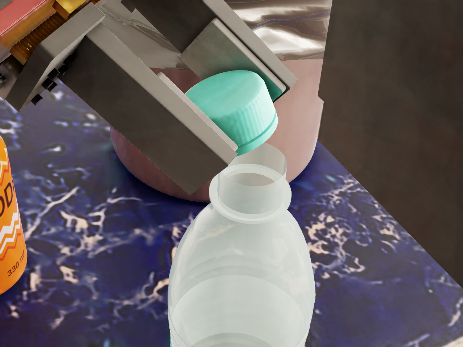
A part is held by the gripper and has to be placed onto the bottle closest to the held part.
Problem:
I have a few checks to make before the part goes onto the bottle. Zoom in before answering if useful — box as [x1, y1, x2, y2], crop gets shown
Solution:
[130, 70, 340, 280]
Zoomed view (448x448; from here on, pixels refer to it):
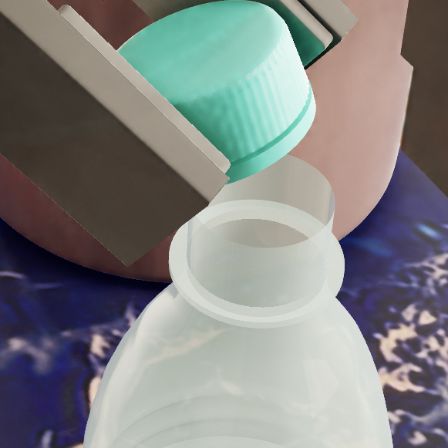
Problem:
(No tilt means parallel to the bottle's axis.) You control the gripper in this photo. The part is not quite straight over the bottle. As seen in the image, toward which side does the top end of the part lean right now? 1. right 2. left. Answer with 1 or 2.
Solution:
2
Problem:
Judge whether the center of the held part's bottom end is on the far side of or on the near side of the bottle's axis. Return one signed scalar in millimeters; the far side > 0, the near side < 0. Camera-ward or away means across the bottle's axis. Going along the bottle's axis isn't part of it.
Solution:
1
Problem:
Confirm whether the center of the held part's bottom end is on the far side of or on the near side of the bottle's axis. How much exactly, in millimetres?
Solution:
1 mm to the far side
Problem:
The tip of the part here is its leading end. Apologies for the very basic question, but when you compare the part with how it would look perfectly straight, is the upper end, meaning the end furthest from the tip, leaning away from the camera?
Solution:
Yes
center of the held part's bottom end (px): [222, 130]
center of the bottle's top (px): [257, 256]
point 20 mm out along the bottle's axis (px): [264, 173]
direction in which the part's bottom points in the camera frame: [0.31, 0.77, 0.55]
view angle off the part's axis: 59°
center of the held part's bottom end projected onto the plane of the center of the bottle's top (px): [214, 249]
